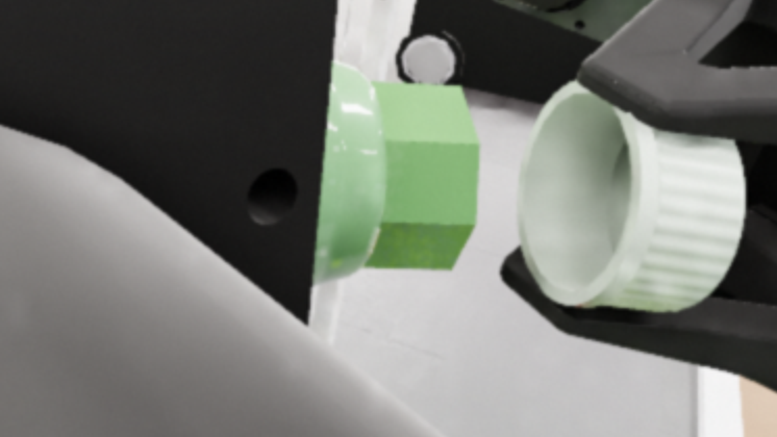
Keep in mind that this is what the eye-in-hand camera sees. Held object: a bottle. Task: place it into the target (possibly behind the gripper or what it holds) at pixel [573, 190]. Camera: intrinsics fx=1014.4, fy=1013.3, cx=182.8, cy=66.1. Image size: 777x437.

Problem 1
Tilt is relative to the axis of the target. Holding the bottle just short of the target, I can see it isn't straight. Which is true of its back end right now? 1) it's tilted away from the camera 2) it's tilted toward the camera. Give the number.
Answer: 1
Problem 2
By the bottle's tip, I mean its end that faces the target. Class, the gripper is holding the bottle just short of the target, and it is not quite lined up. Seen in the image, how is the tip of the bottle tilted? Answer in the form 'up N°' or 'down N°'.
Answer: up 5°
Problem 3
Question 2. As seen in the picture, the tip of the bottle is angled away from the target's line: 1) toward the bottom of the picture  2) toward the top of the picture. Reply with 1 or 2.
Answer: 2
